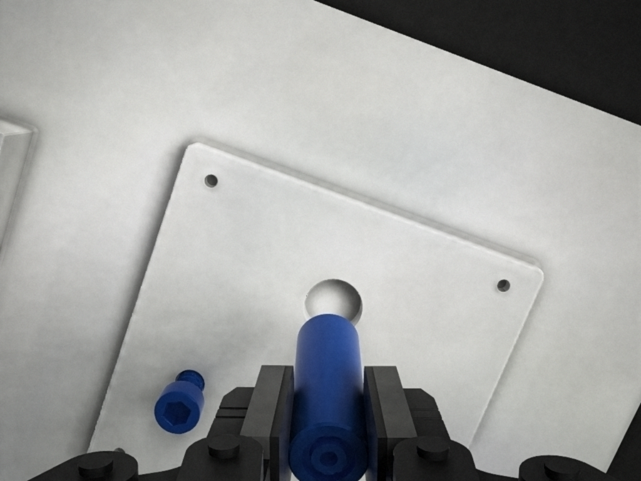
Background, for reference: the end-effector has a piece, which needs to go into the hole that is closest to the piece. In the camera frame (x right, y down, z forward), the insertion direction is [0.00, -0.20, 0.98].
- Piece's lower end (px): (328, 341)
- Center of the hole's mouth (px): (333, 307)
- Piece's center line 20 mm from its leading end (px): (328, 380)
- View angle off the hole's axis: 17 degrees
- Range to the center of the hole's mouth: 21.1 cm
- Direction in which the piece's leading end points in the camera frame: [0.01, -0.33, 0.94]
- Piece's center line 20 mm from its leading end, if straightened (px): (328, 370)
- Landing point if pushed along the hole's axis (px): (327, 310)

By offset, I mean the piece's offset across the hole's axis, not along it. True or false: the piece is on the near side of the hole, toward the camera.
False

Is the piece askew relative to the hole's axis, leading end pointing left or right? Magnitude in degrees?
0 degrees

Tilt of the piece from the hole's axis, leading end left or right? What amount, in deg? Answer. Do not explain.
0 degrees

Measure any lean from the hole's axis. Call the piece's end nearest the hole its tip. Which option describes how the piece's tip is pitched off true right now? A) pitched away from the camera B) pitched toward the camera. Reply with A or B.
B

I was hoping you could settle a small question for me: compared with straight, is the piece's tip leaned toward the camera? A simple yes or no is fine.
Yes
